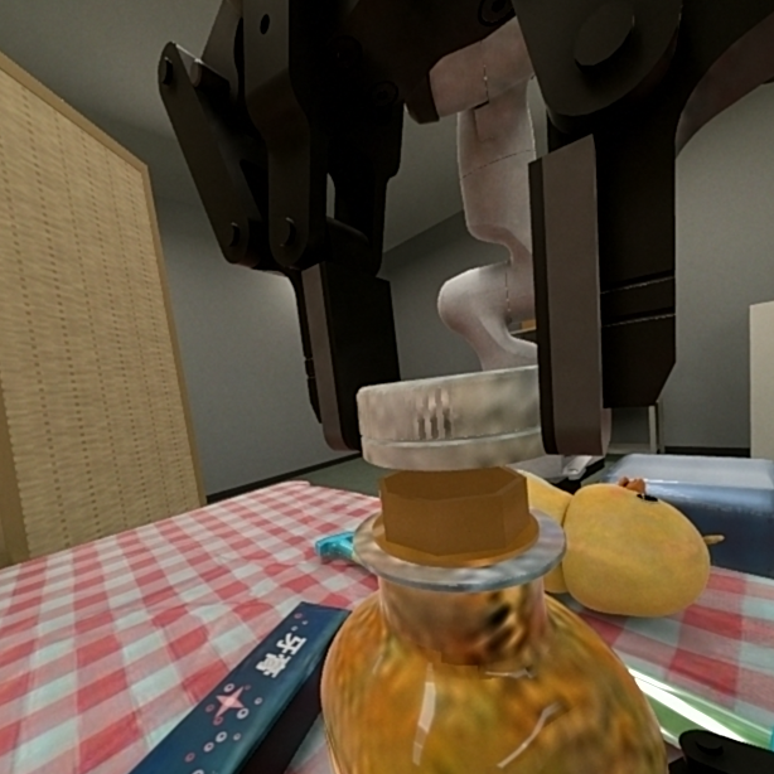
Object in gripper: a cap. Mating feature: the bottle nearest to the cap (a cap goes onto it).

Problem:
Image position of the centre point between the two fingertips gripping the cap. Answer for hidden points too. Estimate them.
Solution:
(451, 411)
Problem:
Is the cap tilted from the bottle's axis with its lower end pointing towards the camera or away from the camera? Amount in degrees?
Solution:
0°
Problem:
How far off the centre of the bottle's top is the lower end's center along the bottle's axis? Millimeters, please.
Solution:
7.2 mm
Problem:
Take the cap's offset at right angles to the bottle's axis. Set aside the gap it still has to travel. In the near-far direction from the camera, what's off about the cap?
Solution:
It's too near the camera.
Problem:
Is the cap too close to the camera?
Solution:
Yes.
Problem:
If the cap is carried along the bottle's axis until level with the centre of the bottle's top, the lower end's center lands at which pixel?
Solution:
(459, 482)
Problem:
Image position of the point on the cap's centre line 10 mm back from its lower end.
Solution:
(451, 394)
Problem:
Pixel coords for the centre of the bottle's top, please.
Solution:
(445, 477)
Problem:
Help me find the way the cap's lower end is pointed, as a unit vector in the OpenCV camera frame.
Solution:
[0.12, 0.99, 0.11]
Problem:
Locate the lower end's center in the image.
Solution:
(455, 446)
